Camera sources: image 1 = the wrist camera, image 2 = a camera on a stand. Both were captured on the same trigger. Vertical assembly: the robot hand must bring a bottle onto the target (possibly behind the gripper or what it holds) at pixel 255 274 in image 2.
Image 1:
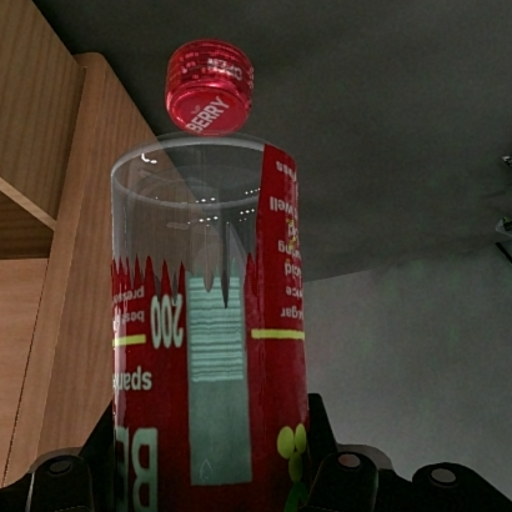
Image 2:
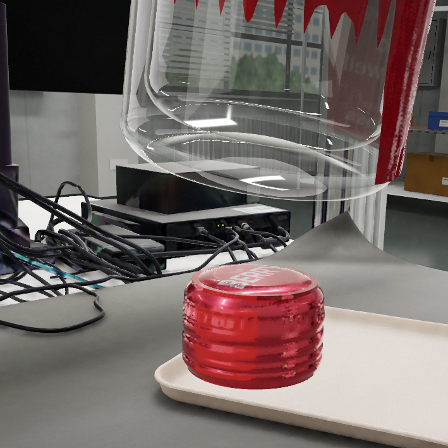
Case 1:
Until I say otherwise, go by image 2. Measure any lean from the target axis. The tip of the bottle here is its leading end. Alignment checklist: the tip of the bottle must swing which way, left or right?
right

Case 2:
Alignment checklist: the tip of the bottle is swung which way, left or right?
left

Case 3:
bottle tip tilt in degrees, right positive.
-6

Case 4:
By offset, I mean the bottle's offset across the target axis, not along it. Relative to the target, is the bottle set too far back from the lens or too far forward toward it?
Too far back from the lens, 5 mm.

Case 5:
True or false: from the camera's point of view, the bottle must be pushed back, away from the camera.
False

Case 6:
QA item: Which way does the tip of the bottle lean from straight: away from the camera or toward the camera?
The tip leans 9° away from the camera.

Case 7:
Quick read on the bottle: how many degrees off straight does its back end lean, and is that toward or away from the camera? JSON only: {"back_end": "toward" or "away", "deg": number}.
{"back_end": "toward", "deg": 9}

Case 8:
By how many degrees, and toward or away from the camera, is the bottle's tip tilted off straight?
9 degrees, away from the camera.
